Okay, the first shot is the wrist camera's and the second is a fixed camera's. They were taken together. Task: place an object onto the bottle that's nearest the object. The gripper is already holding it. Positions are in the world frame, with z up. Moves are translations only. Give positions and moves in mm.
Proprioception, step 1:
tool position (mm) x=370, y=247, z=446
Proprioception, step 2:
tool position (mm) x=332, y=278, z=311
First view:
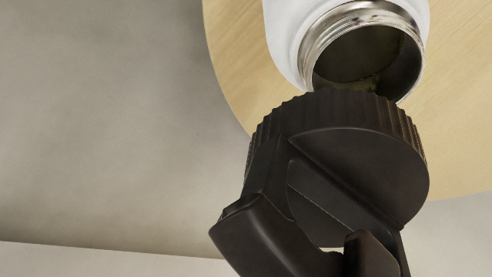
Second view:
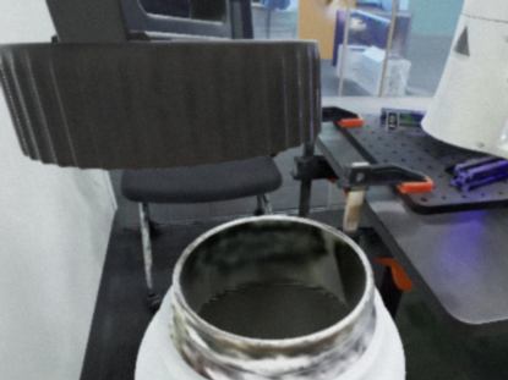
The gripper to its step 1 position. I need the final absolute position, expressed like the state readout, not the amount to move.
x=370, y=247, z=446

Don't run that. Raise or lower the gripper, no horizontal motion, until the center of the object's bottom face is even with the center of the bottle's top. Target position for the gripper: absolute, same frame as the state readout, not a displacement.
x=332, y=278, z=275

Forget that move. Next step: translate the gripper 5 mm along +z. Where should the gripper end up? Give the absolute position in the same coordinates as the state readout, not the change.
x=332, y=278, z=316
